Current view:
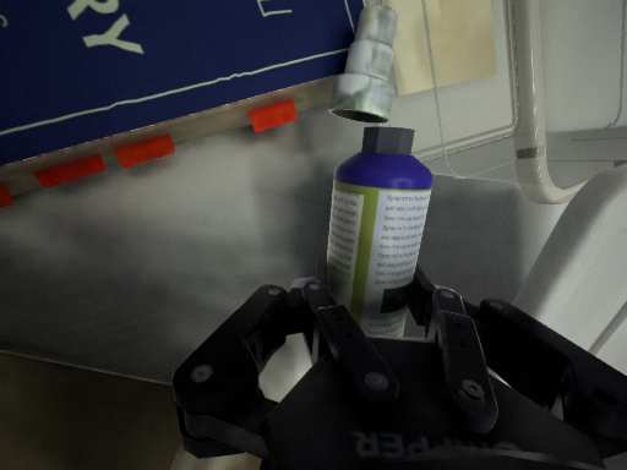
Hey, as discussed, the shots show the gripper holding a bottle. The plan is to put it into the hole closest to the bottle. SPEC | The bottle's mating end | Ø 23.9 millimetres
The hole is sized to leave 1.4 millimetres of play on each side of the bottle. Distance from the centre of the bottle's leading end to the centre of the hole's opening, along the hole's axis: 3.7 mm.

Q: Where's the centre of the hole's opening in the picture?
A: [357, 116]

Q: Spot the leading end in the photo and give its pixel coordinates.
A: [388, 129]

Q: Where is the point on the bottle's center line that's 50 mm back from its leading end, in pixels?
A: [375, 224]

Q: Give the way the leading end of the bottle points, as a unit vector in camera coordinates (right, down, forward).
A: [0.06, -0.95, -0.31]

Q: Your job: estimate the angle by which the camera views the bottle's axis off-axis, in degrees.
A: 85°

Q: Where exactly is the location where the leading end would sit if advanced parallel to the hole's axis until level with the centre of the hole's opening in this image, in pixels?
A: [390, 121]

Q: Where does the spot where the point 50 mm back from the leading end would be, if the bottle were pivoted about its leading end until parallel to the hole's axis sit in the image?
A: [365, 224]

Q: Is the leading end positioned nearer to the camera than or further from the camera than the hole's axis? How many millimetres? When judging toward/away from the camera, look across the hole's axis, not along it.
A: Unclear from this view: probably between 4.0 mm nearer and 11.0 mm further. A closer look or another angle would help.

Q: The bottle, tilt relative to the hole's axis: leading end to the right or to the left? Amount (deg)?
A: Left, 6°

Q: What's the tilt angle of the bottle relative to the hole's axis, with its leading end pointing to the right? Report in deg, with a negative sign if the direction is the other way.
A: -6

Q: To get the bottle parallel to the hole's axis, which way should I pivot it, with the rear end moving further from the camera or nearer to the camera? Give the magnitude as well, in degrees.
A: Nearer, 3°
